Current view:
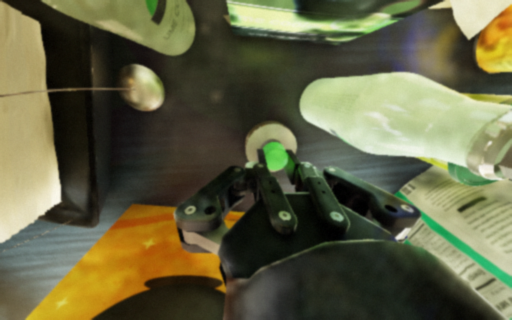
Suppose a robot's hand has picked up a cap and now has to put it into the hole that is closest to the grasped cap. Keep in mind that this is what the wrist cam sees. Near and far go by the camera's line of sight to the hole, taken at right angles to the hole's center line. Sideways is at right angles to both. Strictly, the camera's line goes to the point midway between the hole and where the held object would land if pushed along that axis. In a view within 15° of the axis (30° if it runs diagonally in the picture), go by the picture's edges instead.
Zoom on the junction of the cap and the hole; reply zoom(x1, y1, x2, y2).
zoom(210, 110, 310, 210)
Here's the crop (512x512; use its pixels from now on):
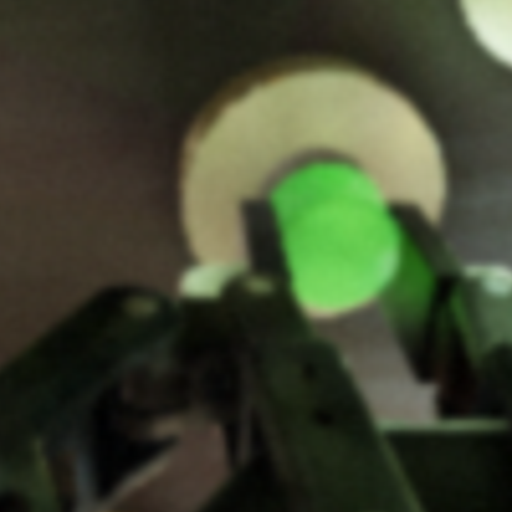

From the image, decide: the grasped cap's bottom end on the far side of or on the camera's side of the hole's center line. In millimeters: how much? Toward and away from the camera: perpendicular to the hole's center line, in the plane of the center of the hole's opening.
1.6 mm to the camera's side

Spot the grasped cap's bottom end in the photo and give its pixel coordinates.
(322, 217)

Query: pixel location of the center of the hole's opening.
(314, 203)

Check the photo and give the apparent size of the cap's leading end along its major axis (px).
120

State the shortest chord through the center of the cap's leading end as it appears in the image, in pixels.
105

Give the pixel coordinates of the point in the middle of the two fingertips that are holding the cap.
(323, 239)

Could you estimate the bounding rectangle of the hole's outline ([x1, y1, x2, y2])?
[256, 147, 371, 256]

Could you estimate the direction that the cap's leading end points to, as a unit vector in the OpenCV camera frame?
[-0.08, -0.47, 0.88]

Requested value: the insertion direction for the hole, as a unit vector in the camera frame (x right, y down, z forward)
[-0.09, -0.43, 0.90]

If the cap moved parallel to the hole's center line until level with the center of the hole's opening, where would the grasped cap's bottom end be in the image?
(312, 197)
